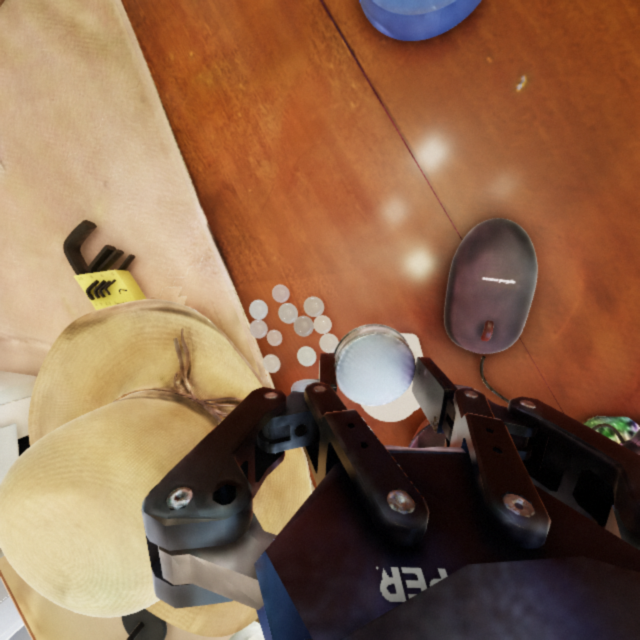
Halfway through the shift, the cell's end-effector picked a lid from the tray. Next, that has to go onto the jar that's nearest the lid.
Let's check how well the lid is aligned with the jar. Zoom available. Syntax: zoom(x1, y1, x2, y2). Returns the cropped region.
zoom(270, 210, 490, 430)
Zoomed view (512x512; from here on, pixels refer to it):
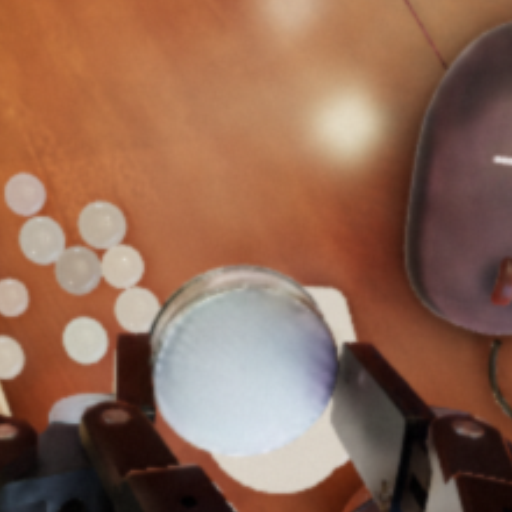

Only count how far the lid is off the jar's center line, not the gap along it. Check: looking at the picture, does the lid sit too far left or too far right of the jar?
Too far left

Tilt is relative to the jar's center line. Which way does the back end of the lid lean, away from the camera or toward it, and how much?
Away from the camera, 8 degrees.

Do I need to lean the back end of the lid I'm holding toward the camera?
Yes.

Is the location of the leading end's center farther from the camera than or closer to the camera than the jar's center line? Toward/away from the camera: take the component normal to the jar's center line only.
Closer

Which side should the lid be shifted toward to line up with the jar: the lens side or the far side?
the far side

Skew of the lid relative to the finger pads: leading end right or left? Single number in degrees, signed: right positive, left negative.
0

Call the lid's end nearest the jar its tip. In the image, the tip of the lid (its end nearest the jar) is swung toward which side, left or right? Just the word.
left
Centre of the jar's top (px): (273, 421)
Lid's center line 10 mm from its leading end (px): (244, 372)
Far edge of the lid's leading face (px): (213, 432)
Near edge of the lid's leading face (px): (261, 266)
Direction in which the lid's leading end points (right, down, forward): [-0.02, -0.31, 0.95]
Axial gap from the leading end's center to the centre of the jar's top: 13.6 mm
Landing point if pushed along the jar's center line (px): (241, 339)
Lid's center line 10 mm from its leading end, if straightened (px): (232, 363)
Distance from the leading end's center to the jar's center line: 22.5 mm
